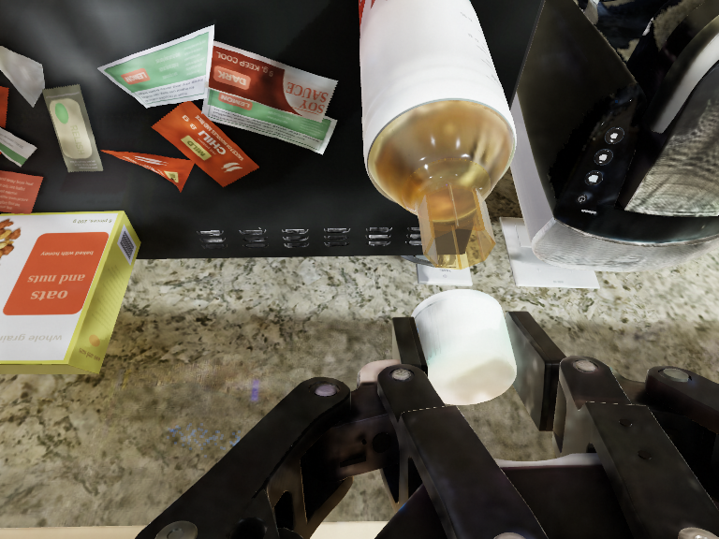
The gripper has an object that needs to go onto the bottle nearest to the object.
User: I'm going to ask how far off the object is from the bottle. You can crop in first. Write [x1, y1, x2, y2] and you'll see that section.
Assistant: [260, 190, 540, 470]
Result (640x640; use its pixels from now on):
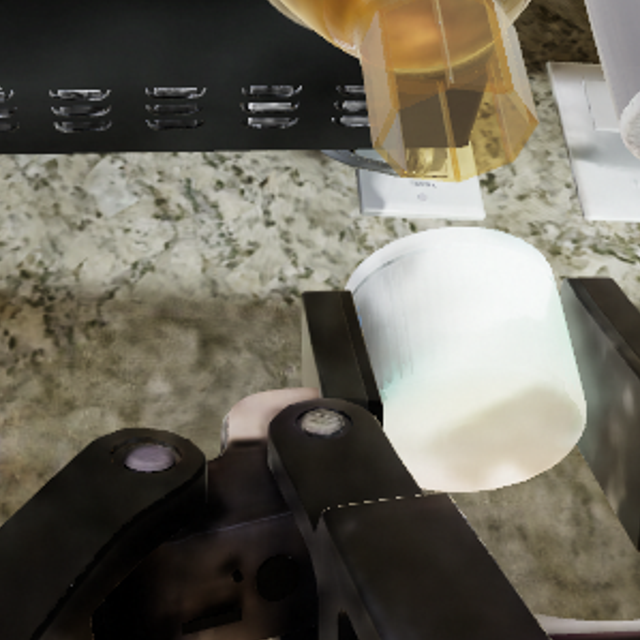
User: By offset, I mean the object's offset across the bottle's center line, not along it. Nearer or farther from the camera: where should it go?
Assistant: nearer
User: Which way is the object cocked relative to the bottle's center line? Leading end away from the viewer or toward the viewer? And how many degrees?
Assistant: 11° away
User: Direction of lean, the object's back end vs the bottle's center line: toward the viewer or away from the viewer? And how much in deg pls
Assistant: 11° toward
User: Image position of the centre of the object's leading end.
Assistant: x=447, y=297
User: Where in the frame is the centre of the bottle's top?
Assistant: x=454, y=136
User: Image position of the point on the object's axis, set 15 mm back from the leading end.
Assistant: x=458, y=377
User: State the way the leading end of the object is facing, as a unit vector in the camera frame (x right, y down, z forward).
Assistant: [0.03, -0.69, 0.73]
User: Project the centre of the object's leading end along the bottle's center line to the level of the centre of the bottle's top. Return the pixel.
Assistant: x=421, y=149
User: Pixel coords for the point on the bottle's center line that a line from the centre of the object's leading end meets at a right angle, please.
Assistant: x=484, y=284
